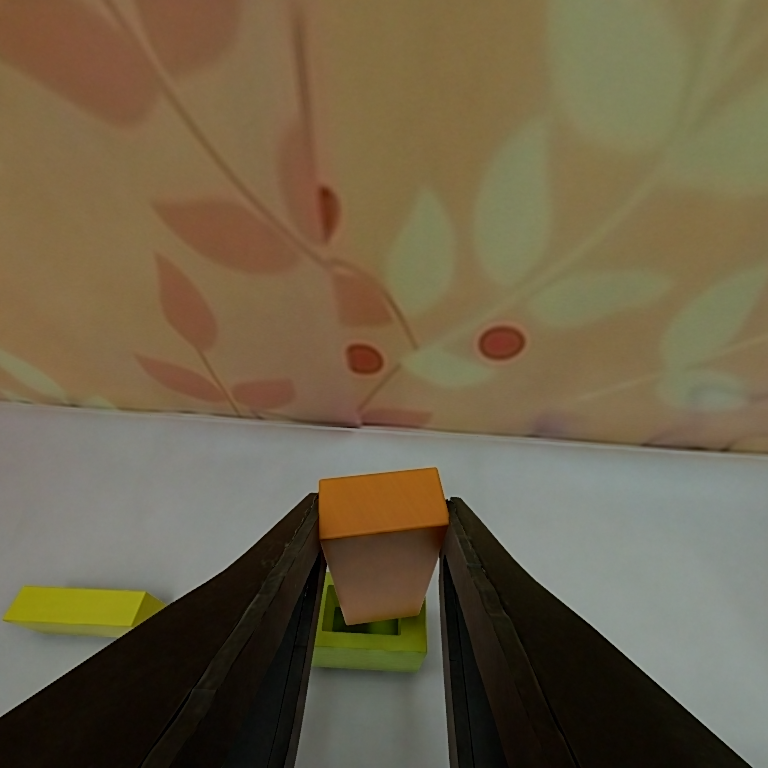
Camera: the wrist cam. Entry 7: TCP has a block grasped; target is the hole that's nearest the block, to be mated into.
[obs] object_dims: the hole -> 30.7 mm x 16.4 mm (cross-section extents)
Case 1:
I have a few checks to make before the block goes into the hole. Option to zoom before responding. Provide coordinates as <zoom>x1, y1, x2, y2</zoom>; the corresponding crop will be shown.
<zoom>260, 460, 490, 690</zoom>
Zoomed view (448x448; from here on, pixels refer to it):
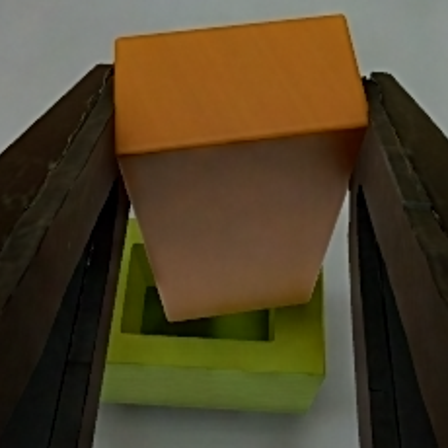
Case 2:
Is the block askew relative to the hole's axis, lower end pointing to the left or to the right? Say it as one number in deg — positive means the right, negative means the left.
0
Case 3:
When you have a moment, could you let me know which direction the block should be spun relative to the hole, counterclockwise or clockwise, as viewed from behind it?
Clockwise
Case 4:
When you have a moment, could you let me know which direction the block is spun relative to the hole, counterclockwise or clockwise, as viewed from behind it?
Counterclockwise
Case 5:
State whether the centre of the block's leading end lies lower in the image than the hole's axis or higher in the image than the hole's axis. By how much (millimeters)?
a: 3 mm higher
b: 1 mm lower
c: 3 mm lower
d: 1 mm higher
a
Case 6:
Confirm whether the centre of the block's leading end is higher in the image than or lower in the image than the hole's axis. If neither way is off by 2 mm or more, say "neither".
Higher
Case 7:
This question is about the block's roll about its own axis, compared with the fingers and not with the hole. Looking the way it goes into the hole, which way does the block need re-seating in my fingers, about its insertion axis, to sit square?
Clockwise
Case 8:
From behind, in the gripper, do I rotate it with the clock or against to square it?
with
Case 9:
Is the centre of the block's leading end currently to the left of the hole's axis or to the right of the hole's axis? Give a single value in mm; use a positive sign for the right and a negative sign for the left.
7
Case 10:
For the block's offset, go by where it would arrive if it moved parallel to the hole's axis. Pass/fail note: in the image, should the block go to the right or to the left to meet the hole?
To the left
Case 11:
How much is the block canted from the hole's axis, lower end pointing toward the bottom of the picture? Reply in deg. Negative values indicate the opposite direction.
-1
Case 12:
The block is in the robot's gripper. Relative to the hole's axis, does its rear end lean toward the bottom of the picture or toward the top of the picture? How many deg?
Down, 1 degree
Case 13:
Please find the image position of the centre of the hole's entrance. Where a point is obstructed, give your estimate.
[200, 290]
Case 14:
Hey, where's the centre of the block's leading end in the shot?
[235, 272]
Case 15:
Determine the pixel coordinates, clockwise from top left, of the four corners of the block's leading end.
[163, 244], [297, 226], [310, 303], [167, 323]
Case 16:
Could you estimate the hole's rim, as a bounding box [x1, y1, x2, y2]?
[119, 242, 275, 342]
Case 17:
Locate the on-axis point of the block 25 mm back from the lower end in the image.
[235, 237]
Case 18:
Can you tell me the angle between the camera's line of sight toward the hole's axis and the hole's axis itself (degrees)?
13 degrees
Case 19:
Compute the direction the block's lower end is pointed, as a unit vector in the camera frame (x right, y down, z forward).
[-0.01, 0.68, 0.73]
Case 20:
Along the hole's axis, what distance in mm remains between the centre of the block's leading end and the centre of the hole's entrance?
Can't tell exactly when looking along the axis: roughly 0 to 18 mm. A side view would settle it.
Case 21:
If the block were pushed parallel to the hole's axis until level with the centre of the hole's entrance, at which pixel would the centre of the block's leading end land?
[235, 276]
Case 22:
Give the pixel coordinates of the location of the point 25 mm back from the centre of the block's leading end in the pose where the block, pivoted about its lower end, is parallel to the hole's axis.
[235, 234]
